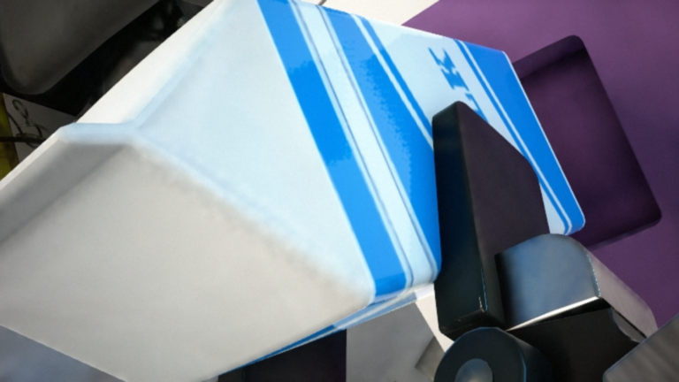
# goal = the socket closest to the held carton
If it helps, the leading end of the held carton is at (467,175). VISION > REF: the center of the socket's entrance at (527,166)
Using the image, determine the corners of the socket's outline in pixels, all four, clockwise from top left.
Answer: (412,117), (576,27), (667,225), (483,289)

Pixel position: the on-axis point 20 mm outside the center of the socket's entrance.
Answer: (492,173)

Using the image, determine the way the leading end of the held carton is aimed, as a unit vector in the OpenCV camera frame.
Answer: [0.57, -0.06, 0.82]

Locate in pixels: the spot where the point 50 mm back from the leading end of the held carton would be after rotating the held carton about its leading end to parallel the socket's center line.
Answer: (329,203)

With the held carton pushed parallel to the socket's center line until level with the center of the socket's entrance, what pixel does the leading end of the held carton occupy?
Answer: (502,168)

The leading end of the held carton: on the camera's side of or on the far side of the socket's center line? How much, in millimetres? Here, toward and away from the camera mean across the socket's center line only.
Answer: far side, 6.0 mm

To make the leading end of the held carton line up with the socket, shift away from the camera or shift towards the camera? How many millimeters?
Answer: towards, 6.0 mm

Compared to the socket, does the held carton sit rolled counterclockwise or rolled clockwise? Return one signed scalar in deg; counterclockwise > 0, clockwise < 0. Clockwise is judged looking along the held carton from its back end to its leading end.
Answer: 2

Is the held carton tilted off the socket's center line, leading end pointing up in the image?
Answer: no

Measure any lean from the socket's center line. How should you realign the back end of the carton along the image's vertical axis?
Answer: Tilt it down

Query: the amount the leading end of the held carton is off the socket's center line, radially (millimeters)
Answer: 6.0 mm
